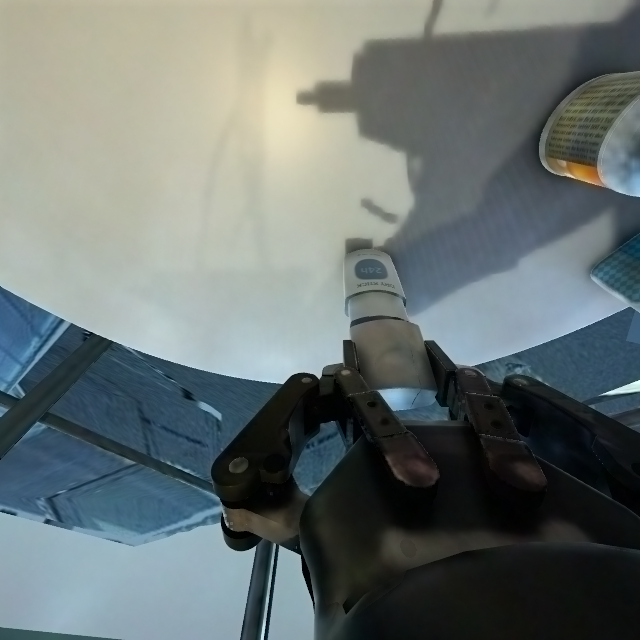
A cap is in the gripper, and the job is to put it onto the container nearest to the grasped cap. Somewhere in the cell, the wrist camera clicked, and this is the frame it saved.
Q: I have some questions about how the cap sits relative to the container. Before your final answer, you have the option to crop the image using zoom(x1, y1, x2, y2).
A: zoom(310, 300, 450, 440)
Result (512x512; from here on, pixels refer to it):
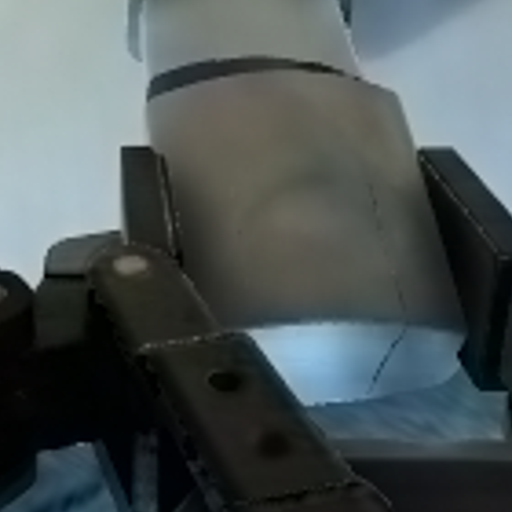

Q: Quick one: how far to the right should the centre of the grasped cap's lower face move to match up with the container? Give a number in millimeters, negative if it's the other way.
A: -1.8

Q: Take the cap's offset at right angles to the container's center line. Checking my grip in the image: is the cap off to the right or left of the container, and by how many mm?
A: Right, 1.8 mm

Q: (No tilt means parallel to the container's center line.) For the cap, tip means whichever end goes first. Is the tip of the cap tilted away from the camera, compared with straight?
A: No

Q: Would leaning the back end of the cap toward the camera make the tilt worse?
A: No
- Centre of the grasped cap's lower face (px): [266, 125]
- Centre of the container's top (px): [253, 111]
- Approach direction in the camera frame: [0.05, -0.62, 0.79]
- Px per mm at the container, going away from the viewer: 4.1
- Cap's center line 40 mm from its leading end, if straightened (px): [302, 304]
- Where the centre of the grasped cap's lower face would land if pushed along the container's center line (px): [263, 110]
